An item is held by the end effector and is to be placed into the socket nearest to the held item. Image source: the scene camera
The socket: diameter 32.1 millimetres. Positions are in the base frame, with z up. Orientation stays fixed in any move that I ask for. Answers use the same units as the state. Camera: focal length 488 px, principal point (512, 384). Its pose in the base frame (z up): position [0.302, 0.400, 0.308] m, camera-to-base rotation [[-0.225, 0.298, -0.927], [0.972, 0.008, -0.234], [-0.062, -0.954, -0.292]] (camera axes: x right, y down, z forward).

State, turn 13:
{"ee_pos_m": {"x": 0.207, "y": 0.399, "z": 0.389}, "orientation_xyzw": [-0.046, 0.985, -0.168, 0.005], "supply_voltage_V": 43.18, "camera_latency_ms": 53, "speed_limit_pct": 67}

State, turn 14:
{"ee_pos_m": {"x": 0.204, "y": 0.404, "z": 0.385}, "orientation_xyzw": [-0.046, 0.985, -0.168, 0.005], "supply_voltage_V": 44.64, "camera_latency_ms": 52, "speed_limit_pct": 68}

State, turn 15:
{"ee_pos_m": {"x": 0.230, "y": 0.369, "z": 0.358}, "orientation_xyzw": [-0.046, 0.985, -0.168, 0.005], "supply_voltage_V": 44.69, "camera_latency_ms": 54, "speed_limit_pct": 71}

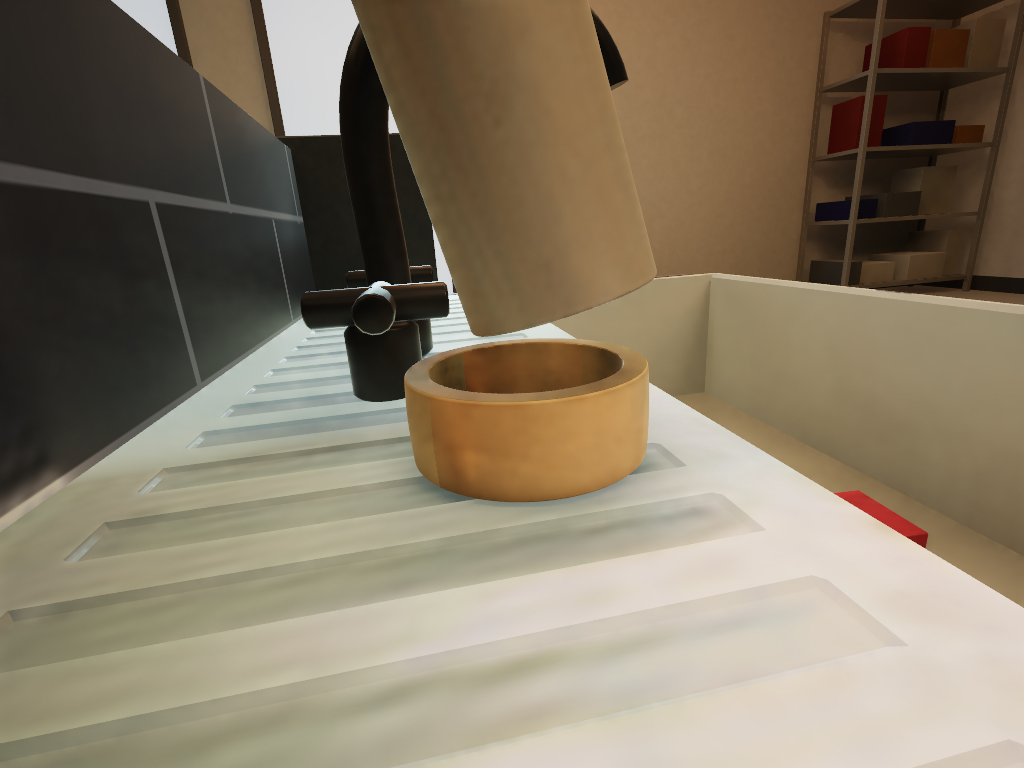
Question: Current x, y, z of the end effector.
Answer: {"x": 0.230, "y": 0.369, "z": 0.358}

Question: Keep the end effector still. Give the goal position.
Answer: {"x": 0.230, "y": 0.369, "z": 0.358}
